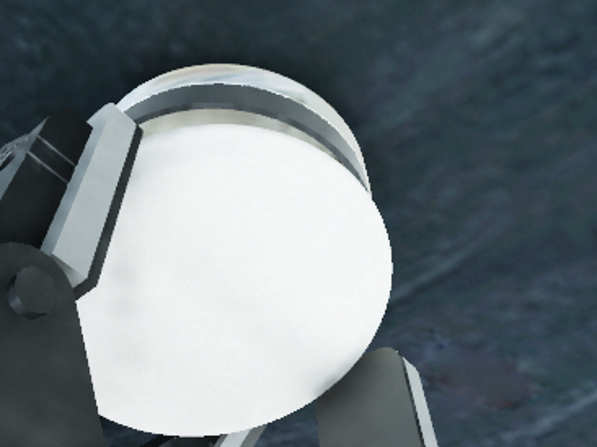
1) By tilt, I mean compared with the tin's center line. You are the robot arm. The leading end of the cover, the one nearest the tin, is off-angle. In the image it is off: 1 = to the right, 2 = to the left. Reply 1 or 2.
2
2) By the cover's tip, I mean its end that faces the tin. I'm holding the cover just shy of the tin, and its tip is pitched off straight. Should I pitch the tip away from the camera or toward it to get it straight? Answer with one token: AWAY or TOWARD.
TOWARD
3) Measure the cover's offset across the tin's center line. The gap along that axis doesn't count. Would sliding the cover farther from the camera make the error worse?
No
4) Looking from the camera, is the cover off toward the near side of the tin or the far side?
Near side
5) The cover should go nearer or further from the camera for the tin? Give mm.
Further, 5.2 mm.
